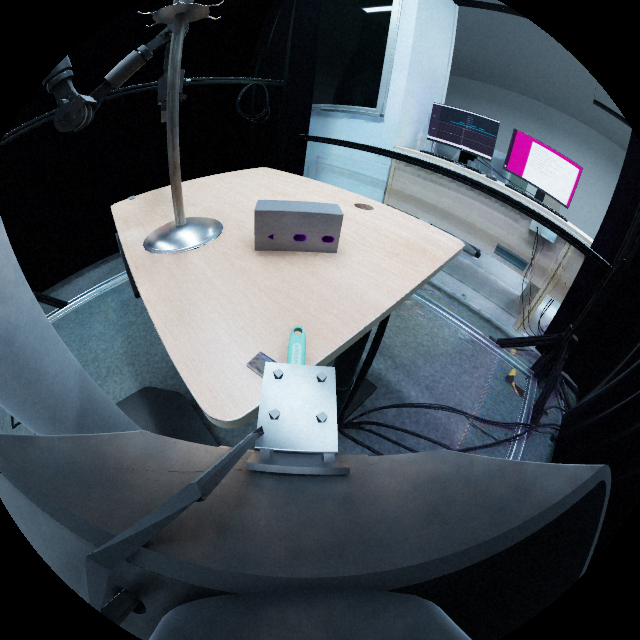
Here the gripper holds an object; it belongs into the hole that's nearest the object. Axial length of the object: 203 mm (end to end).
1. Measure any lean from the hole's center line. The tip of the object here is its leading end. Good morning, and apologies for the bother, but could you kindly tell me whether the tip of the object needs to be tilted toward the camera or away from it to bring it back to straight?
Away
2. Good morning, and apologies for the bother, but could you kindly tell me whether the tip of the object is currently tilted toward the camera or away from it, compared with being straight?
Toward
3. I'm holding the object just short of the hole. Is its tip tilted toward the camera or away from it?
Toward the camera.
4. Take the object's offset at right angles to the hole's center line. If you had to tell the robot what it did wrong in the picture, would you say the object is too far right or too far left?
I'd say it's too far left.
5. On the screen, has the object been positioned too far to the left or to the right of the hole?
It has been positioned too far to the left.
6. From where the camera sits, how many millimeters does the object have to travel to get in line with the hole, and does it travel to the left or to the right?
10 mm, to the right
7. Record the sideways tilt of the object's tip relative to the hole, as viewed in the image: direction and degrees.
Right, 7°
